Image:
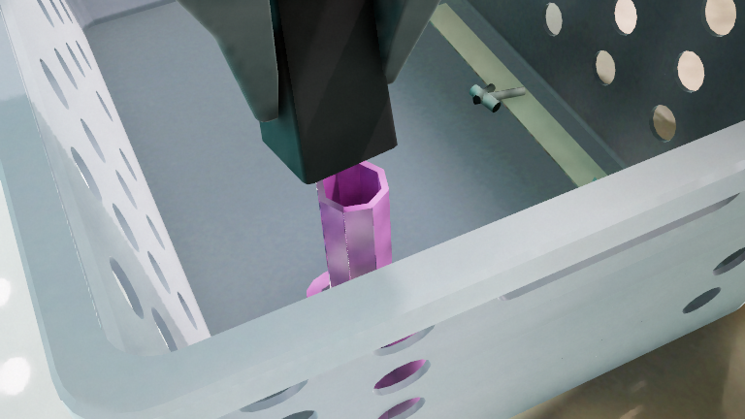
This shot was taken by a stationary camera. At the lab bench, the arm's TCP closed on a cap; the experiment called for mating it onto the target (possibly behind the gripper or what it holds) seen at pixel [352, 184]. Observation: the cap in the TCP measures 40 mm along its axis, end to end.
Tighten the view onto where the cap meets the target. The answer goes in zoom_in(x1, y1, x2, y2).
zoom_in(190, 0, 530, 340)
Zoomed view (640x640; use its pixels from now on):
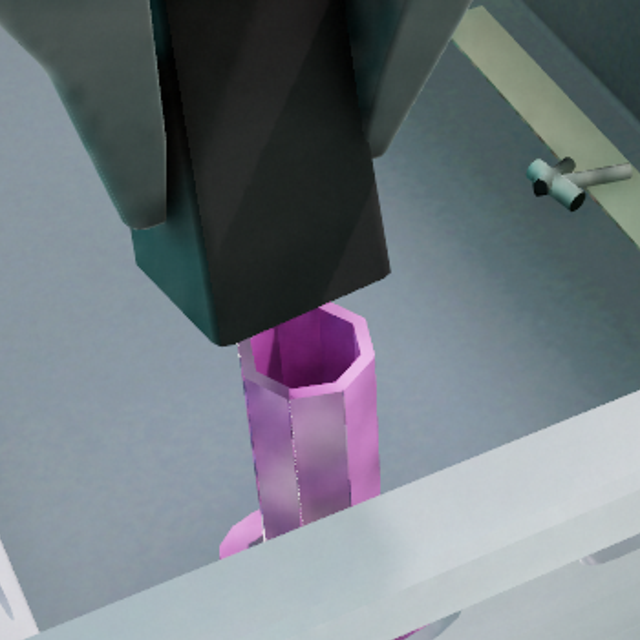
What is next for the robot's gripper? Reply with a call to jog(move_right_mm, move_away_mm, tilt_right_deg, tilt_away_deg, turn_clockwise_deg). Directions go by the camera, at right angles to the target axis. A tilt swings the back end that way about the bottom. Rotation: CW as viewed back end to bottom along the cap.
jog(3.7, 2.9, 3, -9, 0)
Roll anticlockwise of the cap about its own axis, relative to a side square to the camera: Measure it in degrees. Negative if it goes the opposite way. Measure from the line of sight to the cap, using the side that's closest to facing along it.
24
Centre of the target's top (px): (305, 347)
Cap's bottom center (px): (260, 265)
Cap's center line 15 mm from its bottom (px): (239, 133)
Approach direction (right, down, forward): [0.04, 0.66, 0.75]
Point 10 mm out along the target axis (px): (299, 280)
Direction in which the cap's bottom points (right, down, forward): [0.10, 0.77, 0.63]
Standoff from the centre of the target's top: 16 mm
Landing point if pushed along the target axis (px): (272, 370)
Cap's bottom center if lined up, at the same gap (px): (295, 241)
